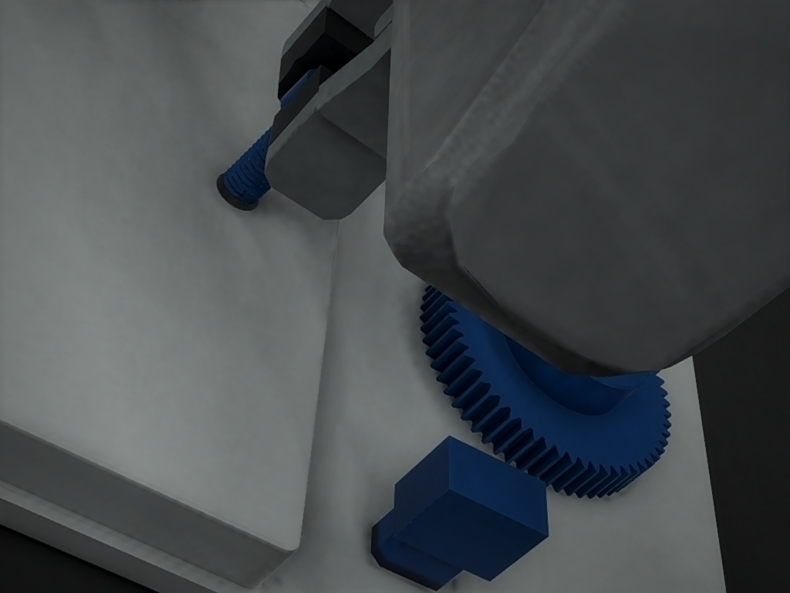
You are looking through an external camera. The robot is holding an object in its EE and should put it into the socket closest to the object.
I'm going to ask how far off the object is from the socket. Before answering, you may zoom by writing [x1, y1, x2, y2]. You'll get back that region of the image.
[190, 130, 290, 230]
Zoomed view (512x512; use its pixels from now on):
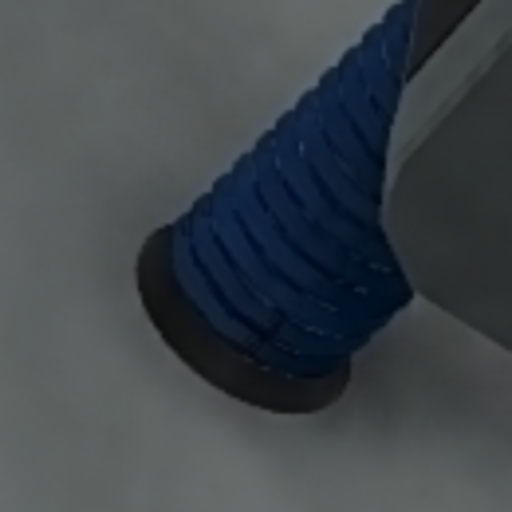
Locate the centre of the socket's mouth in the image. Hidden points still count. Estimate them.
(245, 315)
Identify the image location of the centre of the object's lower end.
(255, 296)
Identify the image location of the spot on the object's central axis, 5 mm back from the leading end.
(337, 216)
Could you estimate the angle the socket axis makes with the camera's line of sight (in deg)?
54.1 deg
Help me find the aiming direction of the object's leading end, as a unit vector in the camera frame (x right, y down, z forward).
[-0.66, 0.55, 0.51]
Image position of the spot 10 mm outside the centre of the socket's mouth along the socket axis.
(384, 142)
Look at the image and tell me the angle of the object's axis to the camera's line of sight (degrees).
57.5 deg
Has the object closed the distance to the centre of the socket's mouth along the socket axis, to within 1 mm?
Yes
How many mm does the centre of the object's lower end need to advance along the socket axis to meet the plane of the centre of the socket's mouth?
0.9 mm
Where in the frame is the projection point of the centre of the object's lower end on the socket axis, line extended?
(257, 300)
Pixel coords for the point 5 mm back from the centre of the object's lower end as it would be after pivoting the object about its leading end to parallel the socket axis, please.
(325, 211)
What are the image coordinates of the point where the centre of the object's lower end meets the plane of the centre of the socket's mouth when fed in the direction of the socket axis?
(243, 312)
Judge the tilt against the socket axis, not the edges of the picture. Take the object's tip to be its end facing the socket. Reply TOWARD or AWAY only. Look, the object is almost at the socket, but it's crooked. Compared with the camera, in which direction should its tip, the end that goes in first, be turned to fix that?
AWAY
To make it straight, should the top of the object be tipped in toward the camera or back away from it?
It should be tipped 3.1 degrees in toward the camera.
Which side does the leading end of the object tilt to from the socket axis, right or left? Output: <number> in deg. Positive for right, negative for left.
-5.7
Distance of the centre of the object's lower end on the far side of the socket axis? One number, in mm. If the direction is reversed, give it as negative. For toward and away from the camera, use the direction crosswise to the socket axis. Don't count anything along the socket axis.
+0.1
